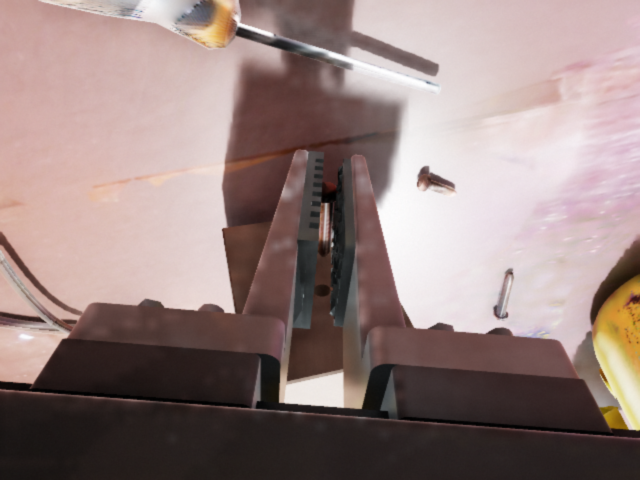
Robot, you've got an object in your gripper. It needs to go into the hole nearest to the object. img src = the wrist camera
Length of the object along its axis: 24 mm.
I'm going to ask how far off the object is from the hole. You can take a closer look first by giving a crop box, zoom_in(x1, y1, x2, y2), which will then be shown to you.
zoom_in(230, 150, 380, 300)
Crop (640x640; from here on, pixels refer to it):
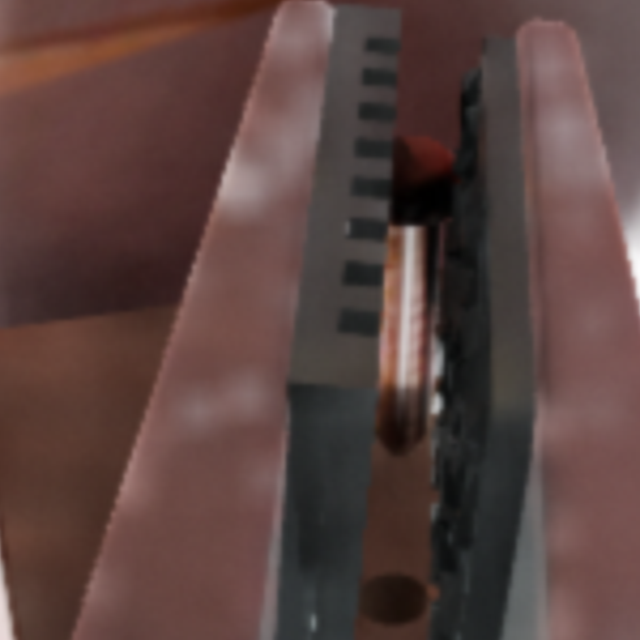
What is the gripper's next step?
Move the object 1.9 mm towards the camera. Then guide it straight in.
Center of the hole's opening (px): (393,599)
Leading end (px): (399,446)
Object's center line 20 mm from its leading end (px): (409,211)
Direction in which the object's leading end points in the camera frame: [-0.02, 0.76, 0.65]
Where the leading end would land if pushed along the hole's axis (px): (393,580)
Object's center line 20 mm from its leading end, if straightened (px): (410,208)
